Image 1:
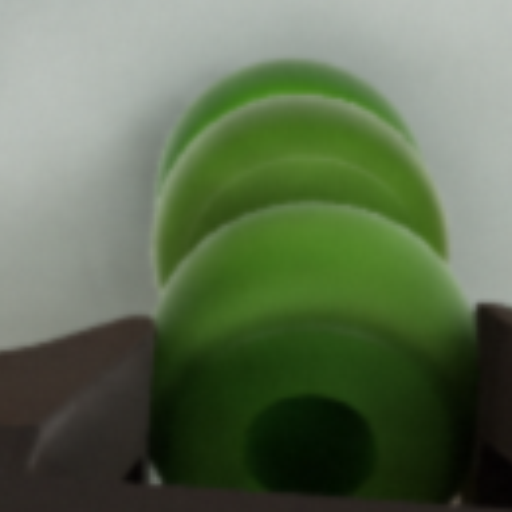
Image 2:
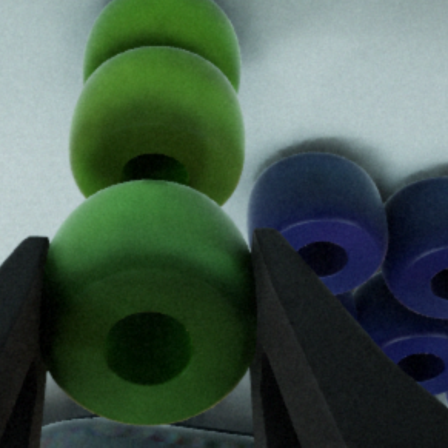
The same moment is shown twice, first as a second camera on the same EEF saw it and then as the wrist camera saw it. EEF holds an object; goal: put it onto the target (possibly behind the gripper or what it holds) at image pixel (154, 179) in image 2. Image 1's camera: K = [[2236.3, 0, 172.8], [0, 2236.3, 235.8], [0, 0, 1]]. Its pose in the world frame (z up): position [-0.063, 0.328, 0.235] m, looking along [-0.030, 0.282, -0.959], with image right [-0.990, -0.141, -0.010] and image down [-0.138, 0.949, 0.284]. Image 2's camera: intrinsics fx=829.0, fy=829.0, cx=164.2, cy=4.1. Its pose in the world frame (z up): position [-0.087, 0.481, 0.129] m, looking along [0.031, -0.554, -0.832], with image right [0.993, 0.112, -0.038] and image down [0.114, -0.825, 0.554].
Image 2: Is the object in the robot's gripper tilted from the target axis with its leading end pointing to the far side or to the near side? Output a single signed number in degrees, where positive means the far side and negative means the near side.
+15
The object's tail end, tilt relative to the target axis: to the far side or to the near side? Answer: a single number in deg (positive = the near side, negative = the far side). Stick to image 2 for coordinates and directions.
+15
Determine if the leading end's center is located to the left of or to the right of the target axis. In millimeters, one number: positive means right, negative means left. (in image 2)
-0.2
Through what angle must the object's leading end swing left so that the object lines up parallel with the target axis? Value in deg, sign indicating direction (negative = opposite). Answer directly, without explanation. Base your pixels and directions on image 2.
-2
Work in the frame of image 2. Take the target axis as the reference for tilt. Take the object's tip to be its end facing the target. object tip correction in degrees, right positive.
2
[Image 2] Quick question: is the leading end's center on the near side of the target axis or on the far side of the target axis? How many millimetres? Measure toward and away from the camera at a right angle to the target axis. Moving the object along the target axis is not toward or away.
far side, 0.2 mm
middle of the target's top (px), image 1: [304, 274]
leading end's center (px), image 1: [314, 322]
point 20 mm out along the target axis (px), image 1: [315, 346]
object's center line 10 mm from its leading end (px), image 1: [312, 389]
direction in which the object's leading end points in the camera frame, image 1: [0.07, -0.52, 0.85]
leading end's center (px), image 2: [148, 255]
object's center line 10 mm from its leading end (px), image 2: [148, 302]
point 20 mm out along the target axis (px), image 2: [147, 287]
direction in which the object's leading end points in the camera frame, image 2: [-0.02, -0.32, 0.95]
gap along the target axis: 14.4 mm
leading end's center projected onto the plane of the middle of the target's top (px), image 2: [153, 180]
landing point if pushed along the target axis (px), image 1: [306, 272]
